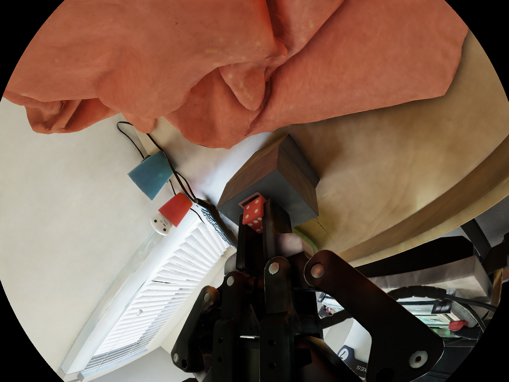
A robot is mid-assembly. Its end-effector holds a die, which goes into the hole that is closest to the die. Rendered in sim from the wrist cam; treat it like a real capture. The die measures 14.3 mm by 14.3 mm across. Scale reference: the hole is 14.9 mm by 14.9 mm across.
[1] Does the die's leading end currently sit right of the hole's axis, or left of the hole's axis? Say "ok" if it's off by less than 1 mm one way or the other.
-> Right
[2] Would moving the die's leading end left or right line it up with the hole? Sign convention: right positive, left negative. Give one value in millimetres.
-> -2.0
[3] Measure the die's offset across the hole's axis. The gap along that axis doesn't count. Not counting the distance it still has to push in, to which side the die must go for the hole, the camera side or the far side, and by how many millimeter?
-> To the far side, 3.0 mm.
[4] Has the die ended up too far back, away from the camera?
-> No
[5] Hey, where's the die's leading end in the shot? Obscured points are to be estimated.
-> [260, 206]
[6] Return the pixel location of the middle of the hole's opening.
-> [256, 206]
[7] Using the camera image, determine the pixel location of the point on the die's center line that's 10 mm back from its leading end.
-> [259, 219]
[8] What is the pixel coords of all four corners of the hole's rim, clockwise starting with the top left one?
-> [240, 204], [257, 194], [273, 208], [256, 217]
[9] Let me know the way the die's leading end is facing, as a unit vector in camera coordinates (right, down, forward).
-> [0.05, -0.66, 0.75]
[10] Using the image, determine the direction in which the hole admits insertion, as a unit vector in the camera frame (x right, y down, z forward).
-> [0.16, -0.64, 0.75]
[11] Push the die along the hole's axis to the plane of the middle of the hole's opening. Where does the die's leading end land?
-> [260, 203]
